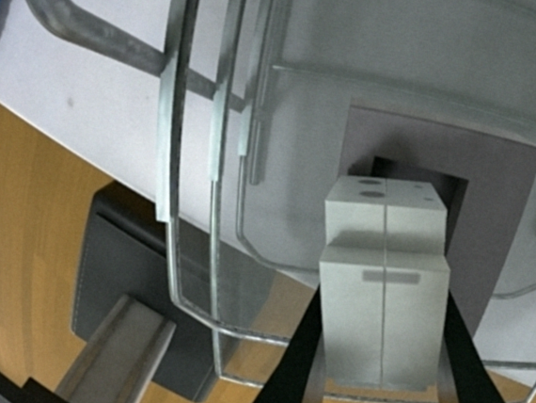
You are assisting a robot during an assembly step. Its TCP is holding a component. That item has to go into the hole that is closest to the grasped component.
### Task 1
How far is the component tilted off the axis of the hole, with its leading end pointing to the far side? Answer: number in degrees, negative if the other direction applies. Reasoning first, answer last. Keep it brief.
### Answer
If it were straight, the component would be seen about 31° from end-on
It's seen about 27° from end-on
Its rear end leans 31 - 27 = 4° to the near side, so its leading end points to the far side
Answer: 4
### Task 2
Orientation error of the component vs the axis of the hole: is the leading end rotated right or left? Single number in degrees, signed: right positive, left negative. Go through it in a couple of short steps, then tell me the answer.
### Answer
Leading end at (383,262)
50 mm back along its center line: (382,345)
If it were straight, that would be at (396,351)
The difference has a component of 11.8 px left
At about 3.59 px/mm, that's 11.8 / 3.59 = 3.3 mm
Its rear end leans asin(3.3 / 50) = 4° that way, so its leading end points right
Answer: 4
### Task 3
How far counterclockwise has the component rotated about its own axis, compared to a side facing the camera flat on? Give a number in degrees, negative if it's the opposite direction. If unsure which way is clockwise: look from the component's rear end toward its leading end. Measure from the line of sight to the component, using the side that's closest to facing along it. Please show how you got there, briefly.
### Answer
Across its leading end, its midline runs from (342,261) to (425,263)
Square to the camera, that would run from (342,261) to (425,262)
So it's rolled about 1° clockwise
Answer: -1
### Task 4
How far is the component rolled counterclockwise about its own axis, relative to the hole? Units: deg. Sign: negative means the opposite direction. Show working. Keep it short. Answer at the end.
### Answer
Across its leading end, its midline runs from (342,261) to (425,263)
Matched to the hole, that would run from (343,254) to (423,269)
So it's rolled about 10° counterclockwise
Answer: 10
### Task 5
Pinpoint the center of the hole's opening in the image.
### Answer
(401,253)
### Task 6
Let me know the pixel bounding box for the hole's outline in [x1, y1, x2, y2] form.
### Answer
[342, 155, 471, 328]
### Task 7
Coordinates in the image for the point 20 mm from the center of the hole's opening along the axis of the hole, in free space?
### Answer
(408,279)
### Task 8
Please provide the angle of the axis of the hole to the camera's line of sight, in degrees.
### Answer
30
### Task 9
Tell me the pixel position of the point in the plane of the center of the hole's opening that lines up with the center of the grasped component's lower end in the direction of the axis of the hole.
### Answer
(382,253)
